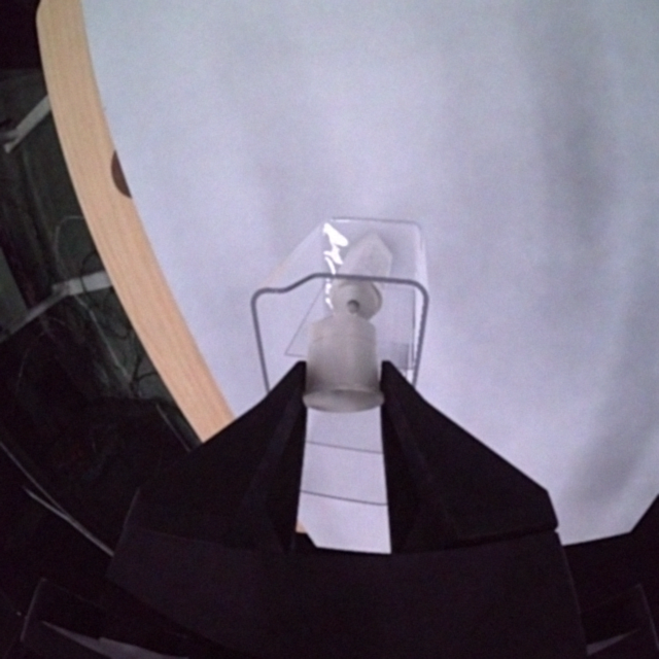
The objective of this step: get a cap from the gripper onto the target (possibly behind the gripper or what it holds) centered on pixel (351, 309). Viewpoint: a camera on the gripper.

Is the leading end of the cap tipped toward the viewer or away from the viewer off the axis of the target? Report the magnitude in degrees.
Toward, 25°
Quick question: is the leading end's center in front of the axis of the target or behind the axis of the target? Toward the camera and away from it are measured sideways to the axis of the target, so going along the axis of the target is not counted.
In front
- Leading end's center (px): (342, 331)
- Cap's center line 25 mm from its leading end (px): (342, 399)
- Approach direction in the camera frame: [0.23, -0.53, 0.82]
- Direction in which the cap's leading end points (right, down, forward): [0.02, -0.87, 0.49]
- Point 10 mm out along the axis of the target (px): (347, 322)
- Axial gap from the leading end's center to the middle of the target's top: 21 mm
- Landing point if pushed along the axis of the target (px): (352, 303)
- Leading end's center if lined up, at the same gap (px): (341, 338)
